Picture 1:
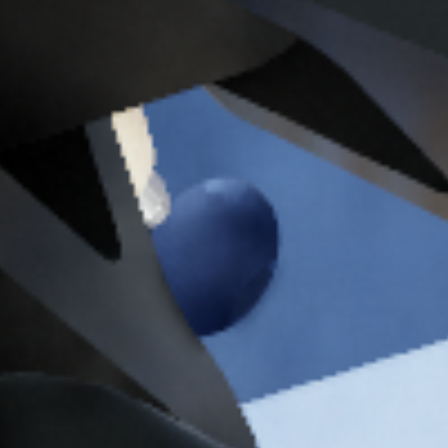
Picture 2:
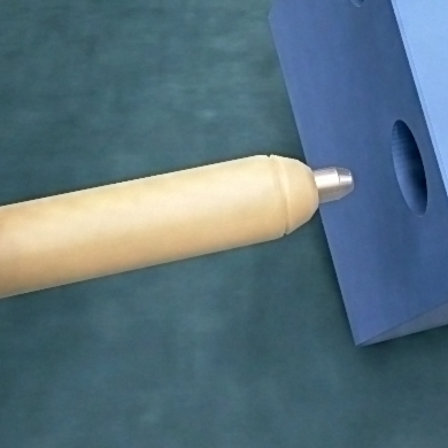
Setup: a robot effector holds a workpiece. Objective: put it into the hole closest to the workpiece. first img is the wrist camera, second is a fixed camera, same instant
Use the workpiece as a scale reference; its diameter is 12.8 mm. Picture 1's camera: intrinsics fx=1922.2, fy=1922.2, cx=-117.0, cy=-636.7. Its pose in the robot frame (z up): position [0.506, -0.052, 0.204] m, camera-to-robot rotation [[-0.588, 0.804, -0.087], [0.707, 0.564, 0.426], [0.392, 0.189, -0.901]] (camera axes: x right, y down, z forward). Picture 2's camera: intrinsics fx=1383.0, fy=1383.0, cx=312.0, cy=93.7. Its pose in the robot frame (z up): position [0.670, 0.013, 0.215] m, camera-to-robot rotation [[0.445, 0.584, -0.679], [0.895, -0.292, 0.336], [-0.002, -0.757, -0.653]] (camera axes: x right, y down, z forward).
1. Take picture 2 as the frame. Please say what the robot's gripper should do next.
It's lined up and straight, so slide it straight in.
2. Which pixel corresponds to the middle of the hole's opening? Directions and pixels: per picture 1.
(209, 255)
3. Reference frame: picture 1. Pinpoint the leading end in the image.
(156, 210)
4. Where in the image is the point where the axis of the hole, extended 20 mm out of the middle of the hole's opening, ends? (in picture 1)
(88, 147)
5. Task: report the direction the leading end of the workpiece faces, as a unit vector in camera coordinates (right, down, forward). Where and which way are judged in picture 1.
[0.60, 0.68, 0.43]
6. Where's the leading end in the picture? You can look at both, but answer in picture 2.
(351, 179)
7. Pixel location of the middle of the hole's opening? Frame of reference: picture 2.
(408, 168)
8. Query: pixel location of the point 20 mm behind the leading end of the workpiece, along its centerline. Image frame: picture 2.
(223, 206)
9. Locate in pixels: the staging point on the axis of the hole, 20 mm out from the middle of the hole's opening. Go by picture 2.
(284, 196)
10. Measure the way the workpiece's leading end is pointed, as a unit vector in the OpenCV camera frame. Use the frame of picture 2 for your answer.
[0.95, -0.18, 0.24]
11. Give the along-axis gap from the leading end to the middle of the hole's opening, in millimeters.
9.4
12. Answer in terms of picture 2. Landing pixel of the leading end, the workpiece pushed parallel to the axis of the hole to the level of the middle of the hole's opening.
(409, 166)
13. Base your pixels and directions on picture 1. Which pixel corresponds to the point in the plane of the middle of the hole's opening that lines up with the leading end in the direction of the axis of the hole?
(211, 260)
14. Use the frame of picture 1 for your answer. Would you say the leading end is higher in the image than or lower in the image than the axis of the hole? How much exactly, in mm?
0.2 mm lower
